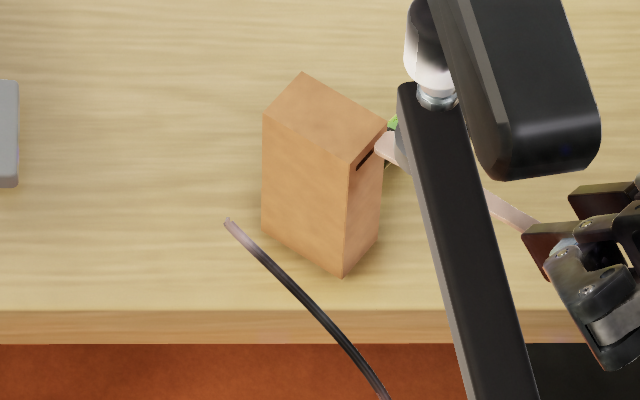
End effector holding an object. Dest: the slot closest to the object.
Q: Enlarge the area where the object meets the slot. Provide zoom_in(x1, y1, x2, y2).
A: zoom_in(320, 80, 450, 210)
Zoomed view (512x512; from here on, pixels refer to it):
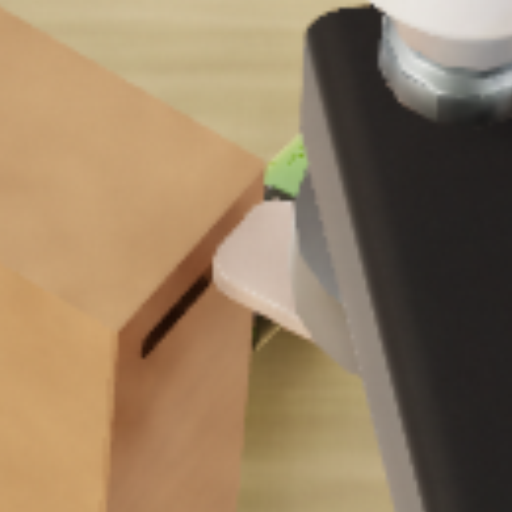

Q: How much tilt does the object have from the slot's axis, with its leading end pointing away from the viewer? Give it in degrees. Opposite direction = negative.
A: 0

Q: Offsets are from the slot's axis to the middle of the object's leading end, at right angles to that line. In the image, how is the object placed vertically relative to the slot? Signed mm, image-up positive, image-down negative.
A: +9.1 mm

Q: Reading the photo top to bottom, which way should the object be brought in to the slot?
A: Toward the bottom

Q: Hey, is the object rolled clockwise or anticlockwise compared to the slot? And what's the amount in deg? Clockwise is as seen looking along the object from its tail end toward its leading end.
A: 0 degrees

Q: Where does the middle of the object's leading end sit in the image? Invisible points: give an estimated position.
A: (234, 234)

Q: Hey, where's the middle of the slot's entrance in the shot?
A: (178, 310)

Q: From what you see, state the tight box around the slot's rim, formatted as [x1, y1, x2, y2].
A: [140, 262, 215, 358]

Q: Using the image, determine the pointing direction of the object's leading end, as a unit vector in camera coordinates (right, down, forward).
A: [-0.81, -0.49, 0.32]

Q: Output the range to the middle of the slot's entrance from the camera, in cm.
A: 87.4 cm

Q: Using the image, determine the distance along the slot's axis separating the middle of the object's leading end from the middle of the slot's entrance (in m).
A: 0.0010

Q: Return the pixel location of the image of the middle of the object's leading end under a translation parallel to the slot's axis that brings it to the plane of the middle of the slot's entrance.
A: (225, 229)
